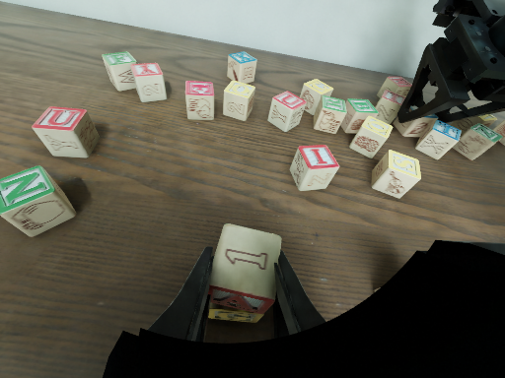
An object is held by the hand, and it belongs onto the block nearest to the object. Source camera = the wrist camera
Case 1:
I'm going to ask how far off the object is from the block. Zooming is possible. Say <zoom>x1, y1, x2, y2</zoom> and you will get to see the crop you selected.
<zoom>170, 230, 290, 350</zoom>
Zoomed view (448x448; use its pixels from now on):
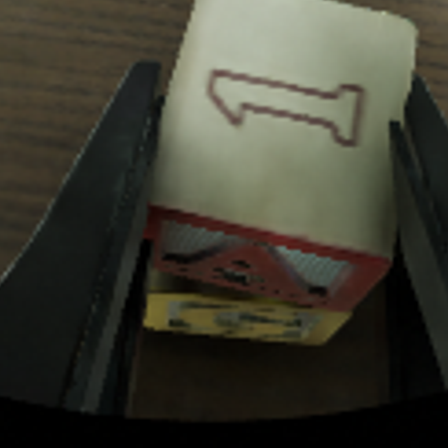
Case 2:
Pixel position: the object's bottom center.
[264, 180]
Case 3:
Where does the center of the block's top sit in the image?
[260, 188]
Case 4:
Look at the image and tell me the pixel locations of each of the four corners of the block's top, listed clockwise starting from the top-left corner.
[179, 79], [358, 100], [353, 314], [144, 293]
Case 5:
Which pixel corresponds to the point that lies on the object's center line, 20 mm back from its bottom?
[281, 131]
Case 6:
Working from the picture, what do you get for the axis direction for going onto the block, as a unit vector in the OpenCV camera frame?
[-0.14, 0.62, 0.77]
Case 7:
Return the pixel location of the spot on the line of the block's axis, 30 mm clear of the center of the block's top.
[284, 115]
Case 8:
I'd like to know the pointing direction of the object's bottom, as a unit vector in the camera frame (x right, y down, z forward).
[-0.15, 0.62, 0.77]
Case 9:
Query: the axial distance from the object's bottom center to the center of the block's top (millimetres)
2.0
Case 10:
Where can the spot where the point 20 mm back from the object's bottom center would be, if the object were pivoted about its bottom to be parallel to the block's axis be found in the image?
[280, 133]
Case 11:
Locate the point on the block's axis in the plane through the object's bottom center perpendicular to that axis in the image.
[261, 184]
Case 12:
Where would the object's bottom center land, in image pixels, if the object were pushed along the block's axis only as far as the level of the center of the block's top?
[263, 184]
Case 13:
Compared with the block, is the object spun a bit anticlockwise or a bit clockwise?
clockwise
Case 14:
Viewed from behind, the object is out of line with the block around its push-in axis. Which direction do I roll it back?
Counterclockwise
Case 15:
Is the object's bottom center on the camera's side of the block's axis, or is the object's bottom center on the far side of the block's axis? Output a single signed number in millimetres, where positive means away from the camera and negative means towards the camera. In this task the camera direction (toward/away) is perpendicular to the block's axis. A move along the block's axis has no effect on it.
0.7
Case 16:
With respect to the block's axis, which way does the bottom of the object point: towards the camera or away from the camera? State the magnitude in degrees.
1° towards
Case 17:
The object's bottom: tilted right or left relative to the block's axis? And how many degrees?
0°
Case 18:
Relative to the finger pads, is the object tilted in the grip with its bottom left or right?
left
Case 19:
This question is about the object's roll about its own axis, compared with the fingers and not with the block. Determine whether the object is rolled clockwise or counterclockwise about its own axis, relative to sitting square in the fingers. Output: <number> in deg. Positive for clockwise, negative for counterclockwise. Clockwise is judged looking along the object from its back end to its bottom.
10
